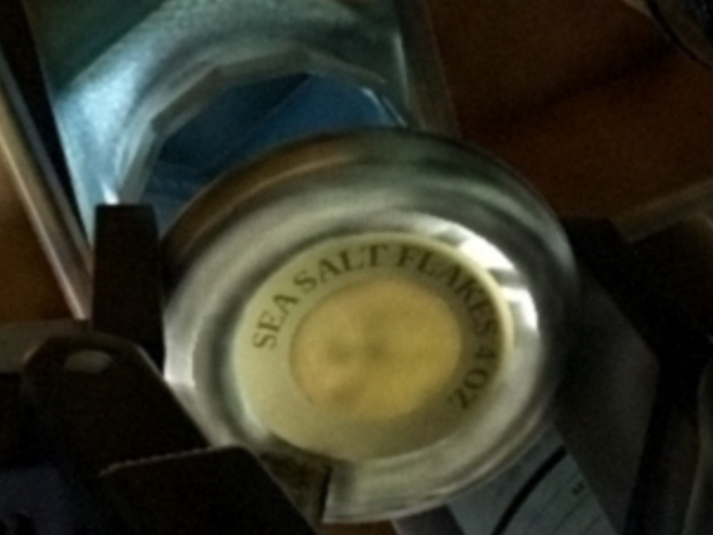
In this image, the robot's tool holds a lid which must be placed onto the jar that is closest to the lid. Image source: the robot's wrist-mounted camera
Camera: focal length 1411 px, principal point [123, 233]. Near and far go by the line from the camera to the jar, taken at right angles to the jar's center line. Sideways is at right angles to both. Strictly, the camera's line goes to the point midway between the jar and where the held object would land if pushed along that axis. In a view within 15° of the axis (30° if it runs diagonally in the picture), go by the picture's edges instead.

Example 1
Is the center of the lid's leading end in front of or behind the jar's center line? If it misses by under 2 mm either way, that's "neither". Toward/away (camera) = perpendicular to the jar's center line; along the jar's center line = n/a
neither
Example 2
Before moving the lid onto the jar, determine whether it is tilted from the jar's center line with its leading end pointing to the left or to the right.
right
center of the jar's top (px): [283, 214]
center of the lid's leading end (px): [354, 322]
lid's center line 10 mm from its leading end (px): [369, 373]
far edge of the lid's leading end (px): [444, 469]
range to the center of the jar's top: 18.6 cm
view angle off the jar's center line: 32°
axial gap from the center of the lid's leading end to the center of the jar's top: 27 mm
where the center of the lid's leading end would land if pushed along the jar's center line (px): [286, 215]
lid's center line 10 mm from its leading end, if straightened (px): [384, 369]
